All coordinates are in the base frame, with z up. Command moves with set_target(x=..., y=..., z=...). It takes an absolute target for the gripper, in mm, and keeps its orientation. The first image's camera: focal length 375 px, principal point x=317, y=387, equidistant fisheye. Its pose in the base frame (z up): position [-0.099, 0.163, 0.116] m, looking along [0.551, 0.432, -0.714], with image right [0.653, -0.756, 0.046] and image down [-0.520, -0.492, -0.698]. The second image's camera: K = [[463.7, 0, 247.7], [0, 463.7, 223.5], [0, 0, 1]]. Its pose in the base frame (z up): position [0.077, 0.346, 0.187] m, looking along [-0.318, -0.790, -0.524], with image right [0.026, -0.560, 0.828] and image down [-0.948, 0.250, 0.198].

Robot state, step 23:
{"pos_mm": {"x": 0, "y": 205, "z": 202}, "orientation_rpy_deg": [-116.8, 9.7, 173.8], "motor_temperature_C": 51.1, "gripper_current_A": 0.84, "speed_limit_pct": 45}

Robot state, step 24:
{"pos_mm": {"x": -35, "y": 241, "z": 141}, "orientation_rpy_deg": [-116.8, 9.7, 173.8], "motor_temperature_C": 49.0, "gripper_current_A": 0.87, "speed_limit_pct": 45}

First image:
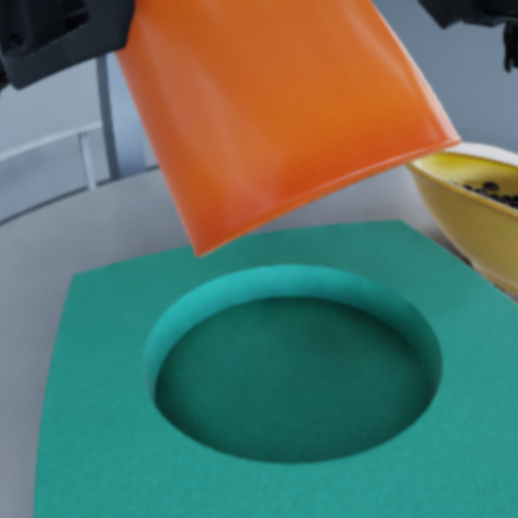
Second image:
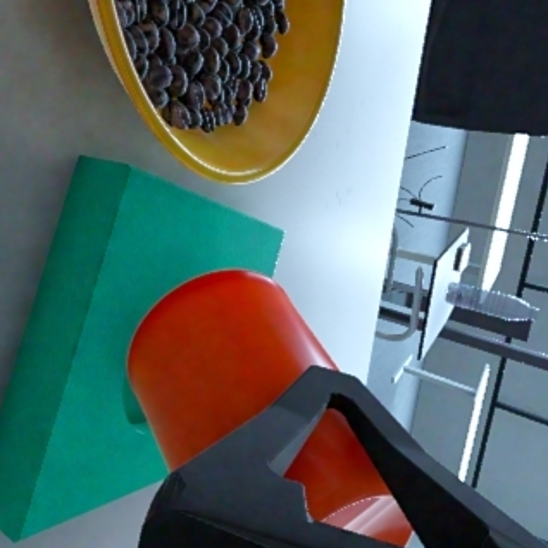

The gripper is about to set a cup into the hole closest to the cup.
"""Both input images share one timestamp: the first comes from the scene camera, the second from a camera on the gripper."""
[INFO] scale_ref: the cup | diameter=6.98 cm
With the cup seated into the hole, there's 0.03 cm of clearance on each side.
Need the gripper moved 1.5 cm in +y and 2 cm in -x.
set_target(x=-55, y=256, z=141)
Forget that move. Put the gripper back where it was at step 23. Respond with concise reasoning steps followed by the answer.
Now at {"x": -35, "y": 241, "z": 141}
Move by {"x": 35, "y": -36, "z": 61}
x: -35 + 35 = 0
y: 241 - 36 = 205
z: 141 + 61 = 202
Answer: set_target(x=0, y=205, z=202)
